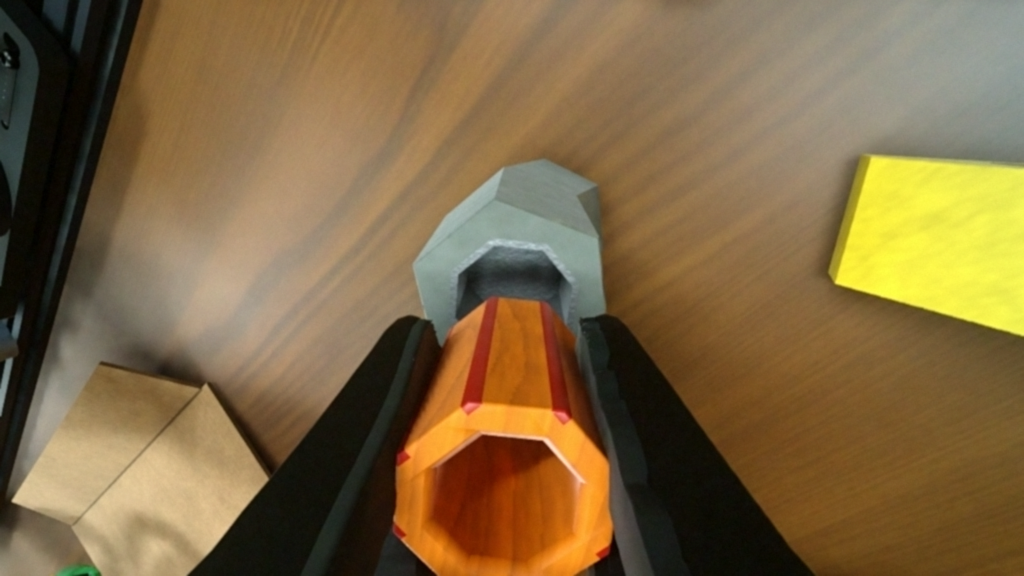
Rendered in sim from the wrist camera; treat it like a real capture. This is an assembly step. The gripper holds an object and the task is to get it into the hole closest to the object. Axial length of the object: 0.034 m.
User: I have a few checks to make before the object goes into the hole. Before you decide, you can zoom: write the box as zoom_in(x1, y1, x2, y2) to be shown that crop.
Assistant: zoom_in(190, 106, 660, 576)
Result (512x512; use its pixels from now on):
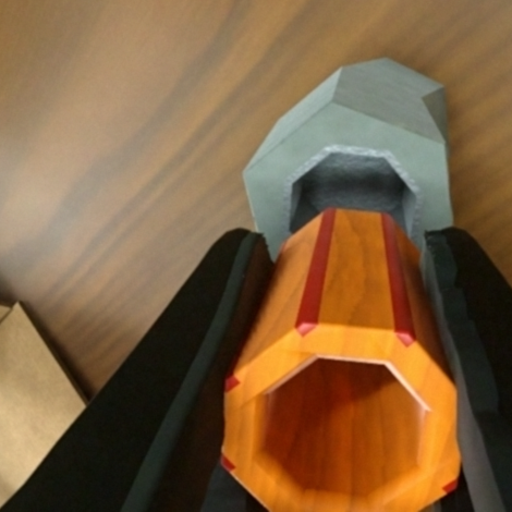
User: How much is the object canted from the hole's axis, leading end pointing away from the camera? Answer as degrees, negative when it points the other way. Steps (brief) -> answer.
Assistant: If it were straight, the object would be seen about 30° from end-on
It's seen about 24° from end-on
Its tail end leans 30 - 24 = 6° nearer to the camera, so its leading end points further from the camera
Answer: +6
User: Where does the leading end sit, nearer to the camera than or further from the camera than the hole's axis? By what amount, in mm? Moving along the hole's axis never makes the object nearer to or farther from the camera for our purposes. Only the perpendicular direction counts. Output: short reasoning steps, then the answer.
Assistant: Leading end at (351, 277), hole at (351, 213)
Gap along the axis ≈ 19.9 mm
Pushed straight in, it lands at (353, 223)
Its miss has a component of 9.6 px further from the camera
Scale that way ≈ 4.99 px/mm
Offset = 9.6 / 4.99 = 1.9 mm
Answer: 1.9 mm further
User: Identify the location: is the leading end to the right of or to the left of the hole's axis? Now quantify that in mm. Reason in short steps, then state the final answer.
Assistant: Leading end at (351, 277), hole at (351, 213)
Gap along the axis ≈ 19.9 mm
Pushed straight in, it lands at (353, 223)
Its miss has a component of 2.5 px to the right
Scale that way ≈ 5.44 px/mm
Offset = 2.5 / 5.44 = 0.5 mm
Answer: 0.5 mm right
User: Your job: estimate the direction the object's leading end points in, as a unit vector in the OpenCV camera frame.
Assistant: [0.02, -0.26, 0.97]
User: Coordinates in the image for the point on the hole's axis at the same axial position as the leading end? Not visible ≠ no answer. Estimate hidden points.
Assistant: (348, 266)
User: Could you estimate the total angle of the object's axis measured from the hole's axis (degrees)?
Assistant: 6
